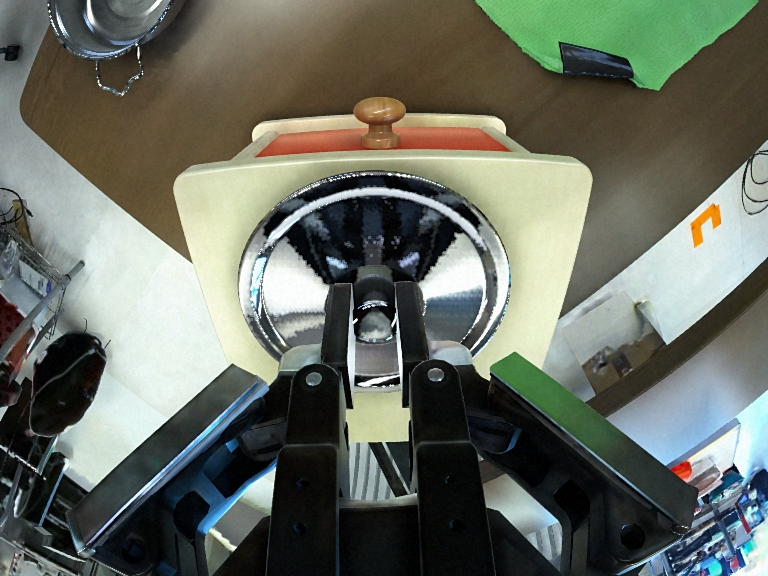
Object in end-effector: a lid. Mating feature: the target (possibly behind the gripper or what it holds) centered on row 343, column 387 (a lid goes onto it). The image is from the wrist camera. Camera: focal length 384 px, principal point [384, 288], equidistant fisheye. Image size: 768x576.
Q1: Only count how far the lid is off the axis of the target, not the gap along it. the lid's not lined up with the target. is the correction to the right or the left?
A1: to the right
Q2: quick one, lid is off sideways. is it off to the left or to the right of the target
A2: to the left
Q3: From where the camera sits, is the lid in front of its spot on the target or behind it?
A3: in front
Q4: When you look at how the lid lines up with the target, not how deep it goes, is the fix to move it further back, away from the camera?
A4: Yes
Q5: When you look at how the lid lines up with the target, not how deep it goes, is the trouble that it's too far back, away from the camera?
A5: No
